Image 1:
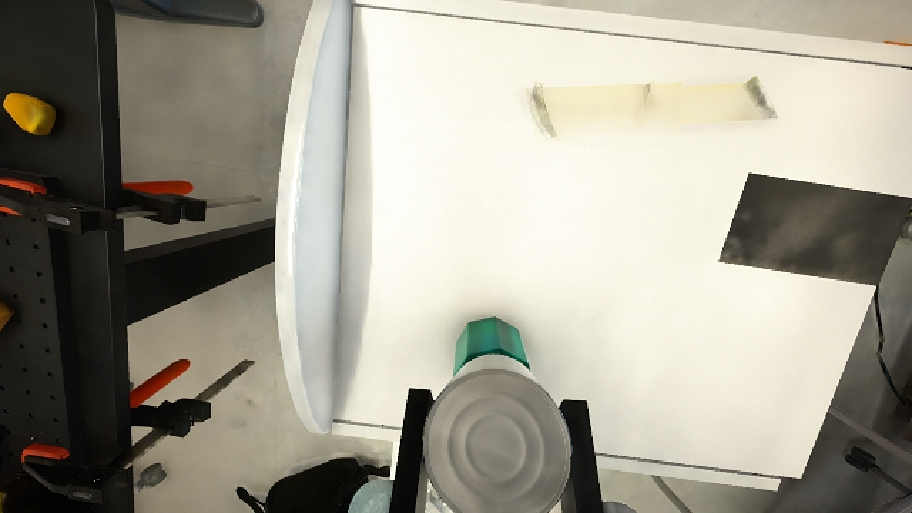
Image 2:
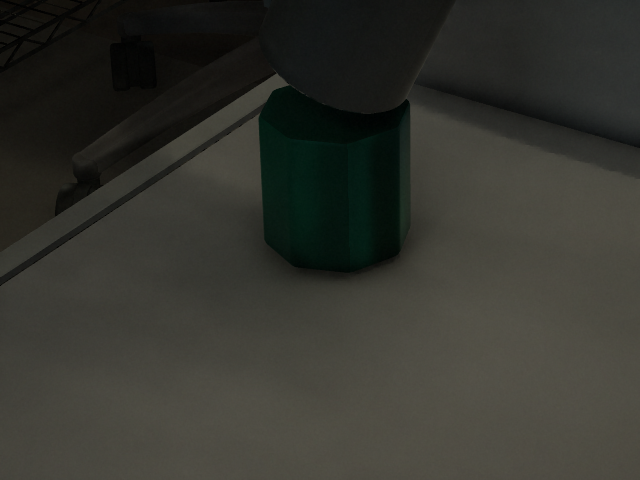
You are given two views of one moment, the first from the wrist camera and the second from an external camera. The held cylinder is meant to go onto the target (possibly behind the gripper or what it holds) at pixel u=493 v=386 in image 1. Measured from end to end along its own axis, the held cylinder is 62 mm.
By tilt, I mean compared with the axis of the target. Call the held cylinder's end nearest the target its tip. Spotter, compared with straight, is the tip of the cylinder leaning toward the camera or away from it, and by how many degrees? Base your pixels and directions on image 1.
Away from the camera, 24°
